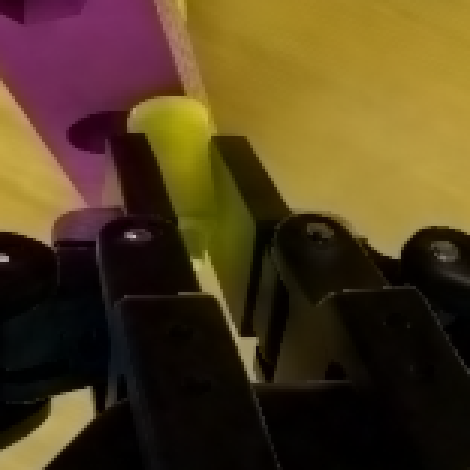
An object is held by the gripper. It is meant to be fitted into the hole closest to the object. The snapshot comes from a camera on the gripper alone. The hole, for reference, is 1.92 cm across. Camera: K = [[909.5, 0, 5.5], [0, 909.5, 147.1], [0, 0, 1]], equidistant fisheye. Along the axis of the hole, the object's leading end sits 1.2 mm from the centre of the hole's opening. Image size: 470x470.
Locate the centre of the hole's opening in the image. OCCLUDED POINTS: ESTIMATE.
(112, 133)

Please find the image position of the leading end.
(167, 117)

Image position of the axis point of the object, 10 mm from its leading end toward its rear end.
(171, 161)

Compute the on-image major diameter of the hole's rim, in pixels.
92

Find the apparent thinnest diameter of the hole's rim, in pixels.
42

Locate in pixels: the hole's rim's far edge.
(115, 153)

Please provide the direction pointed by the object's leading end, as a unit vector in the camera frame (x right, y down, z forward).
[0.01, -0.87, 0.49]

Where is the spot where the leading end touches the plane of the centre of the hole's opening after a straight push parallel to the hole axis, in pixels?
(166, 111)

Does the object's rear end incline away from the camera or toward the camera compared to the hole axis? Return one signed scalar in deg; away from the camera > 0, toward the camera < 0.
-3

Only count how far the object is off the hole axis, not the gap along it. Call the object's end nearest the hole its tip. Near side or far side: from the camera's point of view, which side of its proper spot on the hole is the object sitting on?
Near side

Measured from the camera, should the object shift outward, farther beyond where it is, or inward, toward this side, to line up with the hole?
Outward

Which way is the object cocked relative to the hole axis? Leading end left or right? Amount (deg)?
0°

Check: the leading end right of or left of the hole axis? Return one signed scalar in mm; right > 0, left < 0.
+11
